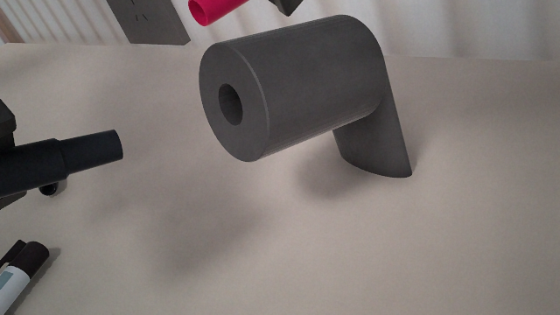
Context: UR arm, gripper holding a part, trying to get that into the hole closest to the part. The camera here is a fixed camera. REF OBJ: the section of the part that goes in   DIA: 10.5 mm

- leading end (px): (117, 144)
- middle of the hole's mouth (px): (230, 104)
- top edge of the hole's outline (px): (223, 83)
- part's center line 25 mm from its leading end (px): (9, 171)
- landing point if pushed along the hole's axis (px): (230, 107)
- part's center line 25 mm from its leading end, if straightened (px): (11, 178)

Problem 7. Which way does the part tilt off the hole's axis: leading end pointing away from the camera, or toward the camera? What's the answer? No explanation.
toward

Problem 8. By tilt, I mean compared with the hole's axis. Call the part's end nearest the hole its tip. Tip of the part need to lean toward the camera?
No

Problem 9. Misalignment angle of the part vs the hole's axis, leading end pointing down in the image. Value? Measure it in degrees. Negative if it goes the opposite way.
4

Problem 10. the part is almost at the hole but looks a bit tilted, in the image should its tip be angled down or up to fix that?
its tip should be angled up.
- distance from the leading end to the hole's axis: 0.9 mm
